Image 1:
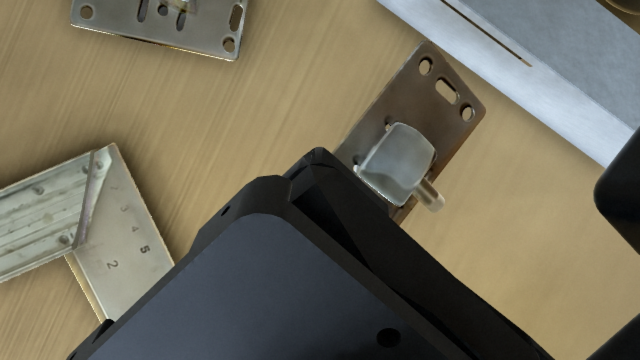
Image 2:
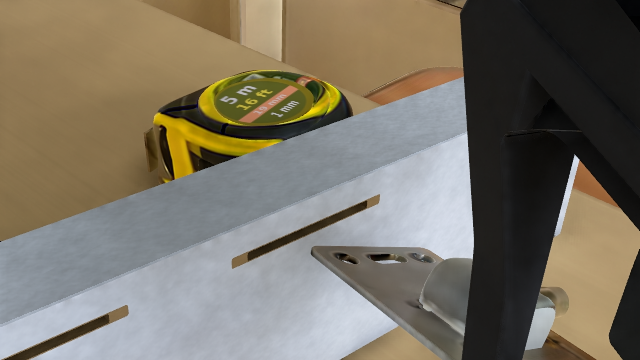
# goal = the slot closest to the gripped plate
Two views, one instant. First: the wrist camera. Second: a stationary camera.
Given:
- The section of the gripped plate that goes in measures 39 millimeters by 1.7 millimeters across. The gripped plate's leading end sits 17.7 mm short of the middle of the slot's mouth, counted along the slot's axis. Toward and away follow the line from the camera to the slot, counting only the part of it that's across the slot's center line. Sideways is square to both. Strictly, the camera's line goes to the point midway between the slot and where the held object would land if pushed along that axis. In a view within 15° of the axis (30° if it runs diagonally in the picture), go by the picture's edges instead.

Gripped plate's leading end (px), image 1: (458, 74)
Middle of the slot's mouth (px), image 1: (476, 25)
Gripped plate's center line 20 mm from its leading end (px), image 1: (423, 118)
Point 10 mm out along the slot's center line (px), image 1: (459, 49)
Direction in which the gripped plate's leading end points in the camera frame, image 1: [0.62, -0.79, 0.05]
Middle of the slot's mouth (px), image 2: (310, 229)
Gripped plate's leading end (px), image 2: (367, 248)
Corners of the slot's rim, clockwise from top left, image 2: (247, 252), (367, 200), (366, 208), (247, 261)
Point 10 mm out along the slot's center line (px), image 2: (335, 248)
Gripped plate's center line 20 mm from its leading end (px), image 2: (420, 286)
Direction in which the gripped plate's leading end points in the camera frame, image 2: [-0.57, -0.37, 0.73]
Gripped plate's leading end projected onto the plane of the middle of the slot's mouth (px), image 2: (322, 214)
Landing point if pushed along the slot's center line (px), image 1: (488, 31)
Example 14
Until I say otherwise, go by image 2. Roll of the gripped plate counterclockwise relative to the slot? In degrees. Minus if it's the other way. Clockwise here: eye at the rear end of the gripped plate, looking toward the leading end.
-21
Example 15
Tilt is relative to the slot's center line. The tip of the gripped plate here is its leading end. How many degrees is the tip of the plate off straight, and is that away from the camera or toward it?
8°, away from the camera
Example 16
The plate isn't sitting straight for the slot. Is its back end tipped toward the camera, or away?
Toward
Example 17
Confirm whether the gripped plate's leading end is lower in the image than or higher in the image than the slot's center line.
Higher
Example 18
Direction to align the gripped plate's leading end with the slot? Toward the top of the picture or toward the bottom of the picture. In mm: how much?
4.9 mm down
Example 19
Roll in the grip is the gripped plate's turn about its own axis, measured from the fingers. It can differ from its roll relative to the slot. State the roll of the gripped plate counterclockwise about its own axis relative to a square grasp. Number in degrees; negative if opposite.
-12
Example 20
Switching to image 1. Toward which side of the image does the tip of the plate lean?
Right
